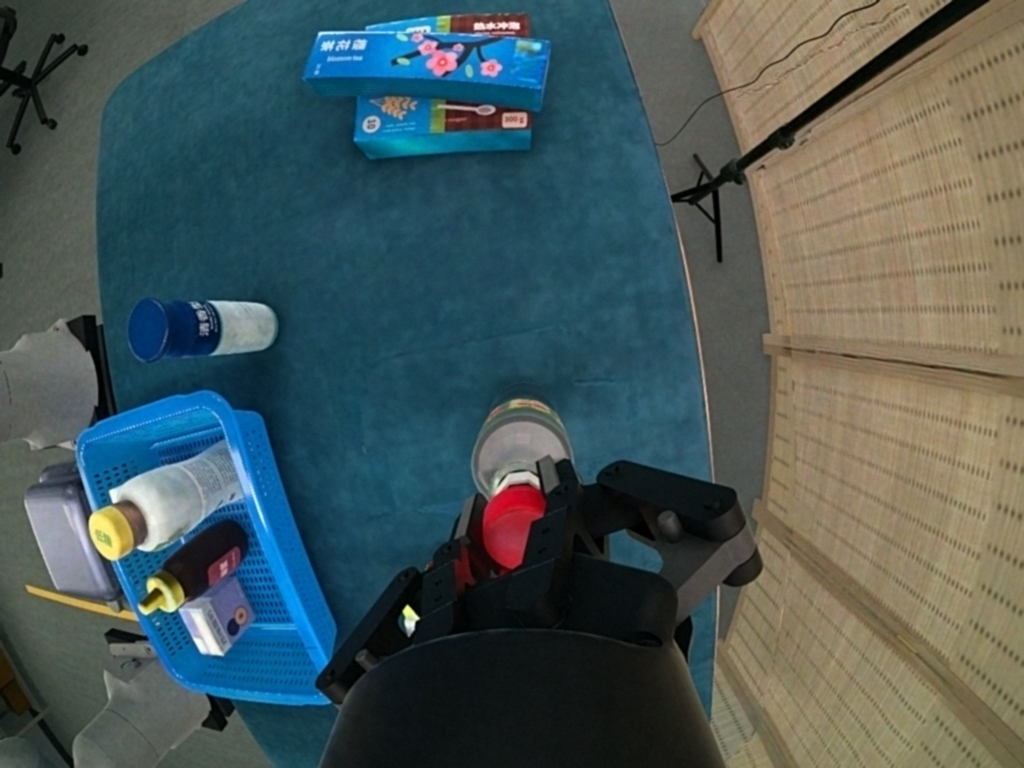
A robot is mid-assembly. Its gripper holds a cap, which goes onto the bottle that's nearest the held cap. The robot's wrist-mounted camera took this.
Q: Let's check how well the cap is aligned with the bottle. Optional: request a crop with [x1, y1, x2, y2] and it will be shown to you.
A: [430, 430, 600, 600]
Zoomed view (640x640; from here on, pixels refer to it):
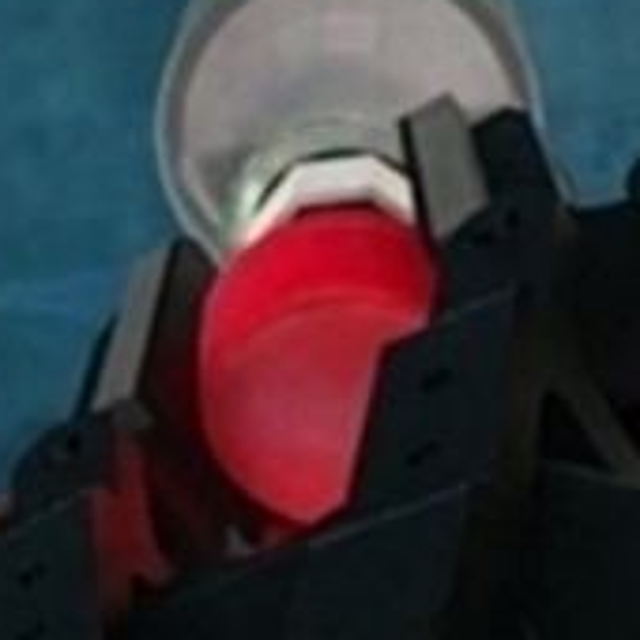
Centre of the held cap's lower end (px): [346, 338]
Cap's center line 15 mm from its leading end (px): [348, 411]
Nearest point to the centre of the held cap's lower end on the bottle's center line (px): [343, 378]
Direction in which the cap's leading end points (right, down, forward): [0.01, -0.22, 0.98]
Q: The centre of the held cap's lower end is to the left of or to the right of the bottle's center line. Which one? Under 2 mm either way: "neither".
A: neither
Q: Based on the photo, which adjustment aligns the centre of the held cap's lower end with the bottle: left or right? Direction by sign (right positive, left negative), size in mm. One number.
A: -0.3
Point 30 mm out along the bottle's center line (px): [343, 382]
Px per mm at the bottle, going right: 8.2
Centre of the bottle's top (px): [345, 280]
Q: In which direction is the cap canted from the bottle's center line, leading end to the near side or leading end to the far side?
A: Near side
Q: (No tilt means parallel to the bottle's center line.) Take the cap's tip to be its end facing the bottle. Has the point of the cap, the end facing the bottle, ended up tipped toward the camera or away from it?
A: Toward the camera
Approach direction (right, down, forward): [0.03, -0.12, 0.99]
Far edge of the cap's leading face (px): [343, 457]
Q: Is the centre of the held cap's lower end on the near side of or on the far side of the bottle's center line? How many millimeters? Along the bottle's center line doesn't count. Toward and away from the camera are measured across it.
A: Near side, 4.8 mm
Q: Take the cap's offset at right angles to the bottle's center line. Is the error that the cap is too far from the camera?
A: No
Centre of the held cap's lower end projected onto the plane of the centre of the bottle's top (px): [348, 244]
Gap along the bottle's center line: 28.9 mm
